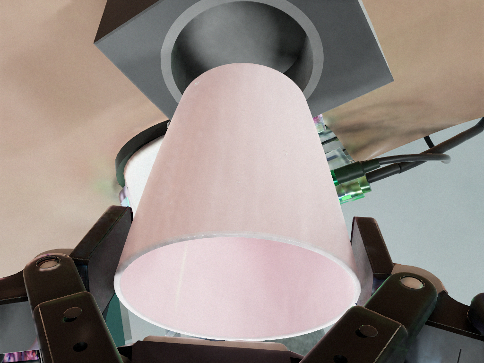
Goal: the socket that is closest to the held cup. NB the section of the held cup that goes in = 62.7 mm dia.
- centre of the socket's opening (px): (242,68)
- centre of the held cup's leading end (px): (243,112)
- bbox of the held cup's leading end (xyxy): [180, 60, 306, 154]
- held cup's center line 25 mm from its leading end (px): (242,156)
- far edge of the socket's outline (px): (244,121)
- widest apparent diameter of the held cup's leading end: 126 px
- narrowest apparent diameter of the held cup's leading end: 93 px
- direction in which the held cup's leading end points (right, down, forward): [0.03, -0.78, 0.62]
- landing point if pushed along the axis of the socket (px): (242,76)
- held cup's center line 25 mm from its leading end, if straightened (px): (245,154)
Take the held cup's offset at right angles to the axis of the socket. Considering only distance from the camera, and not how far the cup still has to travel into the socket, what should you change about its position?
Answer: Move it closer to the camera
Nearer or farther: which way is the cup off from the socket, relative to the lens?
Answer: Farther
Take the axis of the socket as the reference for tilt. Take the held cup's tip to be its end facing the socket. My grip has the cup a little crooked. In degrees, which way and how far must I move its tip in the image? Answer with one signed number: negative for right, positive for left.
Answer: 3°
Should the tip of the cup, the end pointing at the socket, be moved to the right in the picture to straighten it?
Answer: No
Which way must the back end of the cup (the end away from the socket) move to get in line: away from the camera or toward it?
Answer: Toward it
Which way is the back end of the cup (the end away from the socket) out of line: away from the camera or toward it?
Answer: Away from the camera
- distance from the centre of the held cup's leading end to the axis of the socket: 4.4 mm
